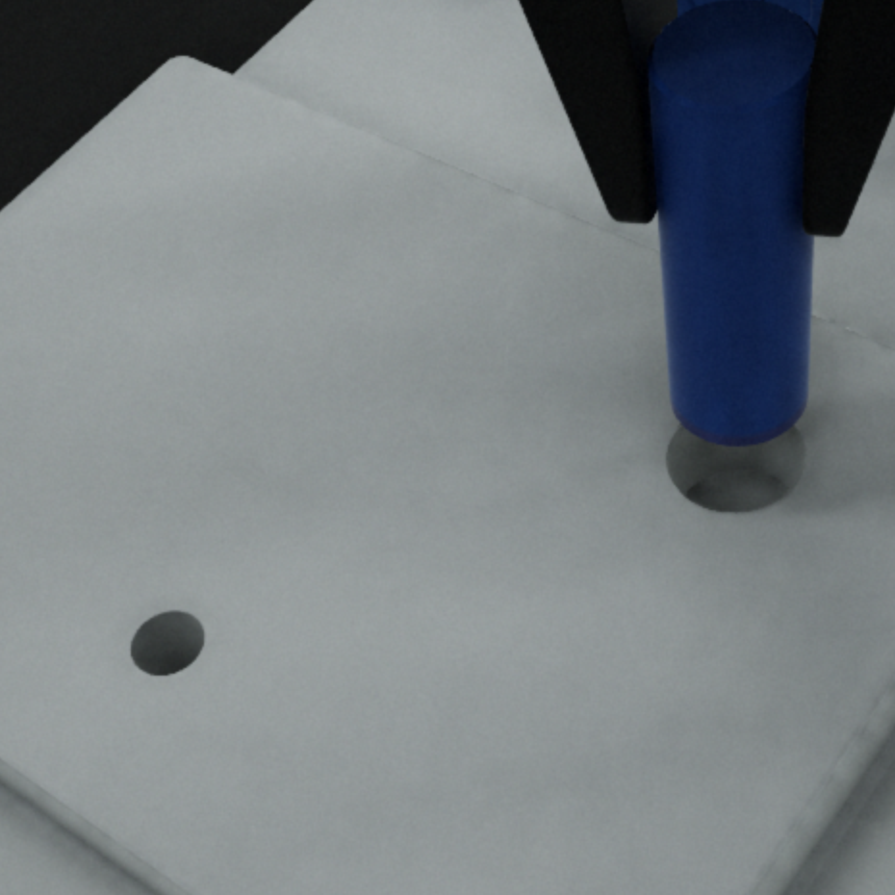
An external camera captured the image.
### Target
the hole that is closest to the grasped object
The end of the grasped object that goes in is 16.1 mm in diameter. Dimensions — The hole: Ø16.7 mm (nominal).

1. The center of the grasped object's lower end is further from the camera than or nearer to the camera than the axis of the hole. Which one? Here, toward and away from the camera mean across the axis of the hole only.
Nearer
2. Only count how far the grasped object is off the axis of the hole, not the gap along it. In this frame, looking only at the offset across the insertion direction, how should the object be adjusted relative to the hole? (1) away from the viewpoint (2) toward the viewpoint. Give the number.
1
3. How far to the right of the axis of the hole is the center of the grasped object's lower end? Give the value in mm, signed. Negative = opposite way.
0.7
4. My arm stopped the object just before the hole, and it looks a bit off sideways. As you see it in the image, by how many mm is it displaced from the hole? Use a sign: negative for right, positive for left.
-0.7 mm
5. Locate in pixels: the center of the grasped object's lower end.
x=738, y=394
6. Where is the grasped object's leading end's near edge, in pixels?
x=741, y=449
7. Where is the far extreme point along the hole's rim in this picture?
x=733, y=402
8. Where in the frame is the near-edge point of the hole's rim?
x=738, y=512
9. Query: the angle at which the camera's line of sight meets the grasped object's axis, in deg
40 degrees
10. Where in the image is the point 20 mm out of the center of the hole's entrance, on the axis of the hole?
x=730, y=347
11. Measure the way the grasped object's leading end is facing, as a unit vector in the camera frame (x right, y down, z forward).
[0.14, 0.56, 0.81]
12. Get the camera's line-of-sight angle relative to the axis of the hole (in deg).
38 degrees
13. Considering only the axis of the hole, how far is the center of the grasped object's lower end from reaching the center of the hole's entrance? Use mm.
12.5 mm
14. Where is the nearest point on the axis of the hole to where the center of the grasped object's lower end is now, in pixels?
x=732, y=390
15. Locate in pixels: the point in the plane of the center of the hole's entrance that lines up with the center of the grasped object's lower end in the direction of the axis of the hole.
x=741, y=460
